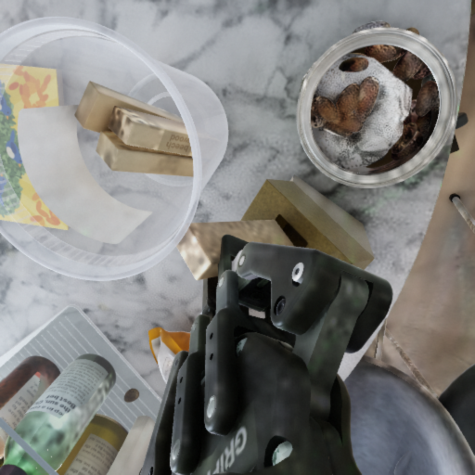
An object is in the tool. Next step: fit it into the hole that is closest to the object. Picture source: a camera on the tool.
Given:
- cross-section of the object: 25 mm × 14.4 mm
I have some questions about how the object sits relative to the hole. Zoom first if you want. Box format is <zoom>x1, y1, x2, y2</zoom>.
<zoom>160, 100, 340, 280</zoom>
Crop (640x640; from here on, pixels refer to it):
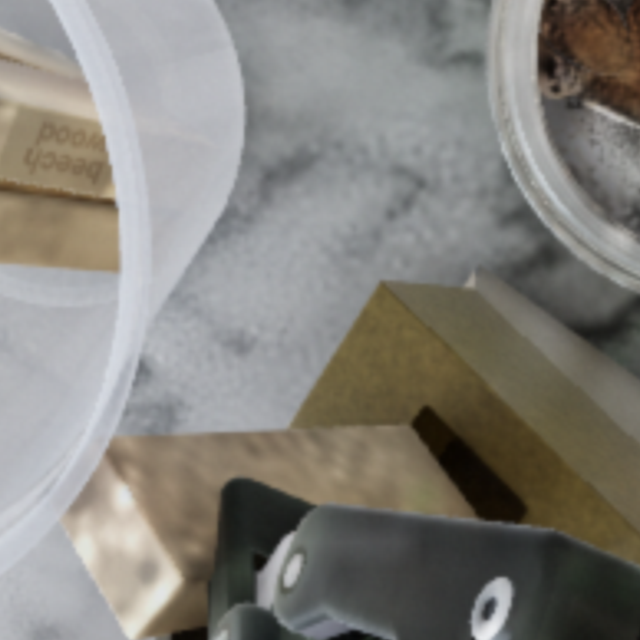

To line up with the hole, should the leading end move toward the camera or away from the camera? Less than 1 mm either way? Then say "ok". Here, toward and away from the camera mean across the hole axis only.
toward

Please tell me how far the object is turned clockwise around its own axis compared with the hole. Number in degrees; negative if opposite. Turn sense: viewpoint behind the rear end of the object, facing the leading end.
7.6

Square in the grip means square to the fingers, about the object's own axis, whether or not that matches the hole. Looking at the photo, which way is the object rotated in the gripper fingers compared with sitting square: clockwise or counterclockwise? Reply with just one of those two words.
clockwise

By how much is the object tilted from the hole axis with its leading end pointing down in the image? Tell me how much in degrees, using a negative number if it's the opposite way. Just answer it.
0.0

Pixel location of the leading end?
[425, 503]

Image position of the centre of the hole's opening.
[449, 490]

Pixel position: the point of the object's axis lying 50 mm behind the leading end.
[231, 525]

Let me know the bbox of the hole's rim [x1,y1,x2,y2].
[375, 402, 529, 580]

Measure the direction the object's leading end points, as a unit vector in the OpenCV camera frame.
[0.65, -0.06, 0.76]

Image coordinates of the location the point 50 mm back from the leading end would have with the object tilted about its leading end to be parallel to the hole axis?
[231, 525]

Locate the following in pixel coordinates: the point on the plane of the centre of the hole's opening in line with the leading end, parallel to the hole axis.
[440, 501]

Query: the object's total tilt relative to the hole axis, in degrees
0.1°
